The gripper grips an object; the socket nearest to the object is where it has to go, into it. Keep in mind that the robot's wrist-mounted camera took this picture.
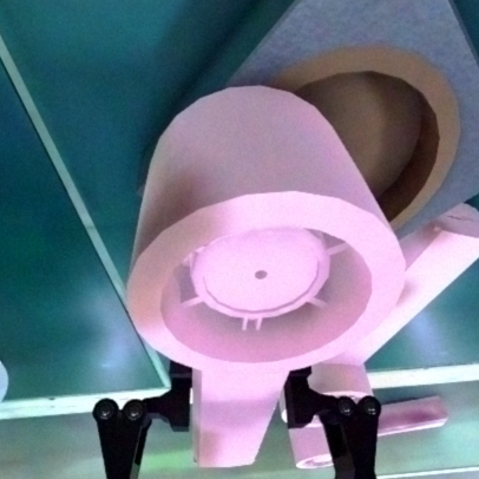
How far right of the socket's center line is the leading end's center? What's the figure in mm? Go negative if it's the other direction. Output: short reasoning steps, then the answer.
Leading end at (247, 190), socket at (331, 180)
Gap along the axis ≈ 3.4 mm
Pushed straight in, it lands at (246, 183)
Its miss has a component of 83.4 px left
Scale that way ≈ 3.18 px/mm
Offset = 83.4 / 3.18 = 26.2 mm
So: -26.2

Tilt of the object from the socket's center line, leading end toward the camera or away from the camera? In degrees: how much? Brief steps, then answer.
If it were straight, the object would be seen about 38° from end-on
It's seen about 33° from end-on
Its back end leans 38 - 33 = 5° toward the camera, so its leading end points away from the camera
So: away, 5 deg

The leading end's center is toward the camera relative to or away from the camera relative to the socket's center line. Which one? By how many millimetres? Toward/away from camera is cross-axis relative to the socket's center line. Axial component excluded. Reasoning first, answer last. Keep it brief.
Leading end at (247, 190), socket at (331, 180)
Gap along the axis ≈ 3.4 mm
Pushed straight in, it lands at (246, 183)
Its miss has a component of 23.1 px toward the camera
Scale that way ≈ 2.52 px/mm
Offset = 23.1 / 2.52 = 9.2 mm
So: toward, 9.2 mm

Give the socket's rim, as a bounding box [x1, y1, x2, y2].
[231, 70, 439, 250]

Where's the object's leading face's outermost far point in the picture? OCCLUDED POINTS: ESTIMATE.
(271, 255)

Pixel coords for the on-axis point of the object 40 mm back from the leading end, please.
(262, 283)

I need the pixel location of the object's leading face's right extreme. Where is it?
(343, 158)

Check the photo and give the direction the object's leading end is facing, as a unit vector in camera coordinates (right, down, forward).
[-0.08, -0.75, 0.66]

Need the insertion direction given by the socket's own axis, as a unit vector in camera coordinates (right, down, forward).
[-0.08, -0.80, 0.59]

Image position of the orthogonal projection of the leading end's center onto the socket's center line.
(334, 187)

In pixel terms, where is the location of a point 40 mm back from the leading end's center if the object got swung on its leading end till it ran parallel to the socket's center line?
(261, 292)
